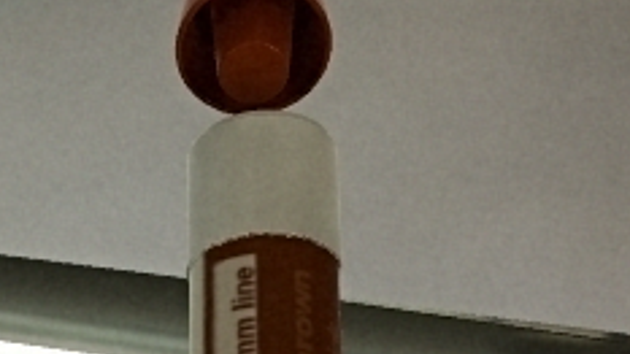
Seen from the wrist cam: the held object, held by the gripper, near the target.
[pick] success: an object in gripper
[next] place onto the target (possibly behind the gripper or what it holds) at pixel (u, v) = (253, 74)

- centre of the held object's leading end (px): (261, 151)
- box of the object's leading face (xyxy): [186, 106, 336, 193]
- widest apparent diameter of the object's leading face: 151 px
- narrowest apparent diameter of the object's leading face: 86 px
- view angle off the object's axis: 55.4°
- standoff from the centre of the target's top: 6 mm
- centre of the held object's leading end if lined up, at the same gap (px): (254, 102)
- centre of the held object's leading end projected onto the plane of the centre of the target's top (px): (260, 122)
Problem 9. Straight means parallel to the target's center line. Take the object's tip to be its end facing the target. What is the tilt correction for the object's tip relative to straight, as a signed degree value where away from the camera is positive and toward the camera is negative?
+21.1°
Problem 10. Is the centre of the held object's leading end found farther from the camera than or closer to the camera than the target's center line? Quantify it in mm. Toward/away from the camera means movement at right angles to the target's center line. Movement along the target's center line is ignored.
farther, 7 mm
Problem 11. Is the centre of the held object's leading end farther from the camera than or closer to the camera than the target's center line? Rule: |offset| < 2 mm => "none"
farther
